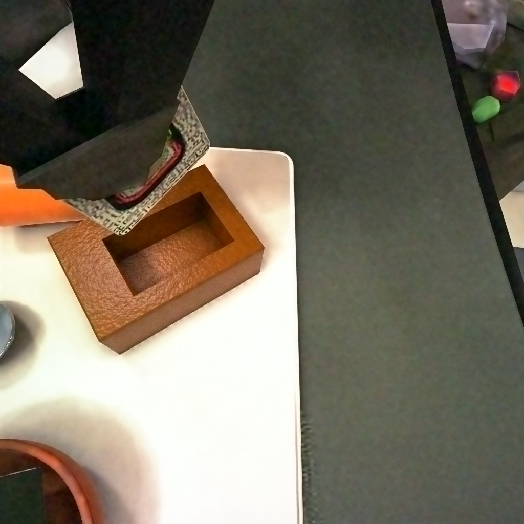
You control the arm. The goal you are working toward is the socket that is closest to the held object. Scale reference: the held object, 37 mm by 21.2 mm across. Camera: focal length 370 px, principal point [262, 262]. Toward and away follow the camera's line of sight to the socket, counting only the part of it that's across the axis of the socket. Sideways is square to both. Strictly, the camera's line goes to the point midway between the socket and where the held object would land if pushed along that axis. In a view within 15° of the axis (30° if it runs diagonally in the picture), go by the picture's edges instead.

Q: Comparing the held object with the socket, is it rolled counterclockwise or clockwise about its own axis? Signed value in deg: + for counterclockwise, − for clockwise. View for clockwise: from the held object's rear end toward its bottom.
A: +13.0

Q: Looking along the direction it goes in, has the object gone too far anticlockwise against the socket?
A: Yes

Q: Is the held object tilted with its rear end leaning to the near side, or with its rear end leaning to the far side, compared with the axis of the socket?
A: near side

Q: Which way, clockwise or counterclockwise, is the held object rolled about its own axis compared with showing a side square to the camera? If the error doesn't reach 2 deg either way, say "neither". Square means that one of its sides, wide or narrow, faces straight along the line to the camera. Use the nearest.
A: counterclockwise

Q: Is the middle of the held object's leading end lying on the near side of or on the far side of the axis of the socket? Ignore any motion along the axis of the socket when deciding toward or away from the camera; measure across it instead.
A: far side

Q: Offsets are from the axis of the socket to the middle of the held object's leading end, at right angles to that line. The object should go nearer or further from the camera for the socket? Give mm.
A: Nearer, 3.8 mm.

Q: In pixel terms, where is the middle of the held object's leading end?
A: [145, 171]

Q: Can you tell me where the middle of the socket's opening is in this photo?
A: [169, 240]

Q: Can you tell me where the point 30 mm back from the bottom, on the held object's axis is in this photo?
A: [83, 105]

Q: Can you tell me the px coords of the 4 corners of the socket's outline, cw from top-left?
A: [101, 239], [200, 191], [234, 241], [133, 296]

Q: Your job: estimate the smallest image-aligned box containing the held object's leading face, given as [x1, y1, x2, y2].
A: [80, 109, 211, 237]

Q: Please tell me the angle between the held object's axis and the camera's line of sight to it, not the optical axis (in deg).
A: 37.5 deg

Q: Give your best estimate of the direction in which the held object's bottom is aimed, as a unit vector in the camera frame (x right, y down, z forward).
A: [0.14, 0.24, 0.96]

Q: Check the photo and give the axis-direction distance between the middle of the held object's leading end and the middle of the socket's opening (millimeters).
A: 37.9 mm

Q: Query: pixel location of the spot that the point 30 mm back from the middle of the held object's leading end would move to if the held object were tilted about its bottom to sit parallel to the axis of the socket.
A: [116, 86]

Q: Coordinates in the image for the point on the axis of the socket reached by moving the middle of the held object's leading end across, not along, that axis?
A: [149, 181]
